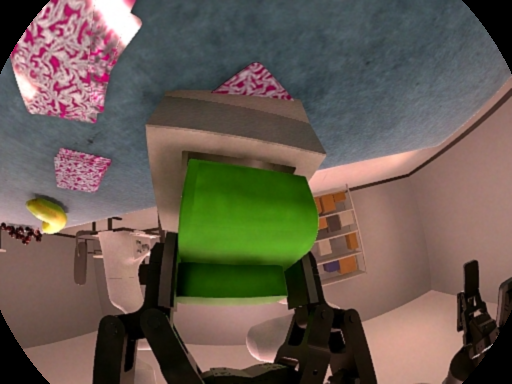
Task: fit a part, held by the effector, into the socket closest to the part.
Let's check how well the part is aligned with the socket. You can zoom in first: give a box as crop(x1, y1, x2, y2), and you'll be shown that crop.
crop(70, 70, 330, 330)
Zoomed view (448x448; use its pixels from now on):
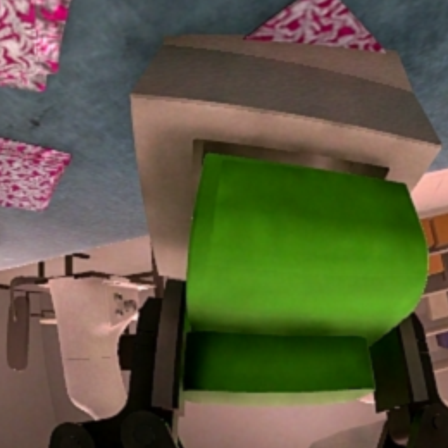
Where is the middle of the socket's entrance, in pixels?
(277, 217)
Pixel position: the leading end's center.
(289, 233)
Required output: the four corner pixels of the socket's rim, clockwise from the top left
(192, 138), (391, 168), (330, 266), (193, 255)
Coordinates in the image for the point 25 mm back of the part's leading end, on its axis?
(293, 298)
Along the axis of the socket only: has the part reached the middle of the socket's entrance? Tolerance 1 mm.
no
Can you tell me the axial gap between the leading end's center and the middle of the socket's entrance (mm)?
10 mm
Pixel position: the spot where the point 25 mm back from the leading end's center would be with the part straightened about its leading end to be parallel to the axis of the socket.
(292, 299)
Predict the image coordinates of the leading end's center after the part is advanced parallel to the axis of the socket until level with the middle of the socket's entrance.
(288, 210)
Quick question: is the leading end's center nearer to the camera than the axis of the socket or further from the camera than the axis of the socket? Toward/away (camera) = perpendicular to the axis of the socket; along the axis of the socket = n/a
nearer
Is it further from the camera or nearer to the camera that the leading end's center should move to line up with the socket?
further
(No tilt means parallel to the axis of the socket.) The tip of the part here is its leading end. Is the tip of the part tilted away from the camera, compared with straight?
Yes
